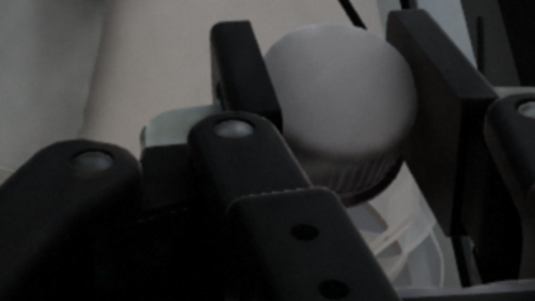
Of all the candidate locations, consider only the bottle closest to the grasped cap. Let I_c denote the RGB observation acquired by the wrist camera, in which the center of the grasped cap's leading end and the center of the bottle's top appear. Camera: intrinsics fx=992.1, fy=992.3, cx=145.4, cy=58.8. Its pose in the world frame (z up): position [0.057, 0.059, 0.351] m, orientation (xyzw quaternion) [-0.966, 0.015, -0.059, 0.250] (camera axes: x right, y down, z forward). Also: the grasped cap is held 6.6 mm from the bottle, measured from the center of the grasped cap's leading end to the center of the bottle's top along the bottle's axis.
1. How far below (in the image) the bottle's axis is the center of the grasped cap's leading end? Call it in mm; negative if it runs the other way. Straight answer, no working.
-5.6

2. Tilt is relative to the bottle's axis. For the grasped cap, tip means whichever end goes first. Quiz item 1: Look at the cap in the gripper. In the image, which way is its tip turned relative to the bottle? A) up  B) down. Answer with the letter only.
B

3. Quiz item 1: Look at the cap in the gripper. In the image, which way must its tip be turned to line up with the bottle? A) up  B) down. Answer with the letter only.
A

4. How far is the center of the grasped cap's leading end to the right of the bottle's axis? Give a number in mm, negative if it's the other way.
-8.3

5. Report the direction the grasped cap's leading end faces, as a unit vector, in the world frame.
[0.12, -0.07, -0.99]

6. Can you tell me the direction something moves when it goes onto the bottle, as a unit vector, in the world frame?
[0.00, 0.00, -1.00]

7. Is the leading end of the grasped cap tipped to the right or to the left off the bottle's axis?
Right

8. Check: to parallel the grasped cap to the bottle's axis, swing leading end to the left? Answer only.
Yes

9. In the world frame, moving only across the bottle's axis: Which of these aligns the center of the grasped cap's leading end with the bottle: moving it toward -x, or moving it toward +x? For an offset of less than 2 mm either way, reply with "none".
+x

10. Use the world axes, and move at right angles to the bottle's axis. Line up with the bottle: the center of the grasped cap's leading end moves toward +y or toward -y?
-y

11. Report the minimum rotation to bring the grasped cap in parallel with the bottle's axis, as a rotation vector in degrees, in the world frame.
[4, 7, 0]
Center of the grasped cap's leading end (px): (323, 136)
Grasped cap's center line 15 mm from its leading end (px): (336, 91)
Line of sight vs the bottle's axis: 29 degrees
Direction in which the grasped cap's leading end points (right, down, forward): [0.01, 0.54, 0.84]
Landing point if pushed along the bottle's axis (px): (313, 151)
